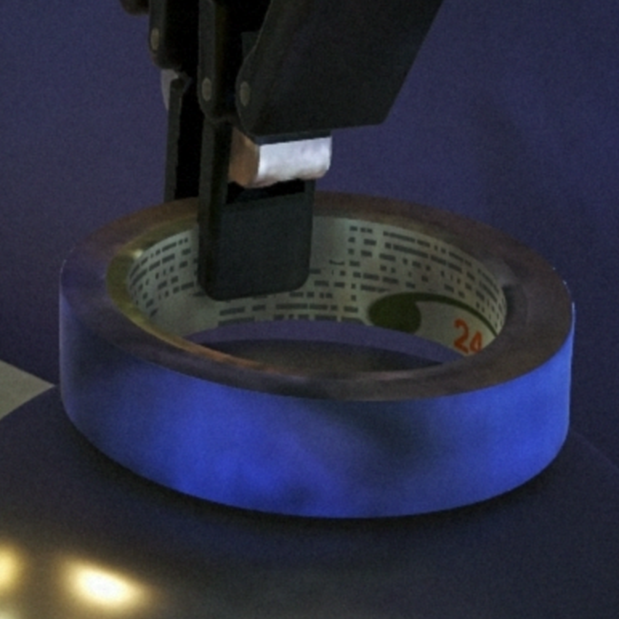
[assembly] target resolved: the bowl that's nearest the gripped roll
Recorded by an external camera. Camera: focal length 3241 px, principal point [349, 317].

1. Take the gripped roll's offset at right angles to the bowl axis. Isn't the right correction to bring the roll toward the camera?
Yes
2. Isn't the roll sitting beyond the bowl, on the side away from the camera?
Yes
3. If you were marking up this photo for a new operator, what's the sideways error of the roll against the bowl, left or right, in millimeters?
Right, 1.5 mm
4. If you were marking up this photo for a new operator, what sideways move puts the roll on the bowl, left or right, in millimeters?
Left, 1.5 mm
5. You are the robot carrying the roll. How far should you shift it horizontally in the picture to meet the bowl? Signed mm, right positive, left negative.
-1.5 mm
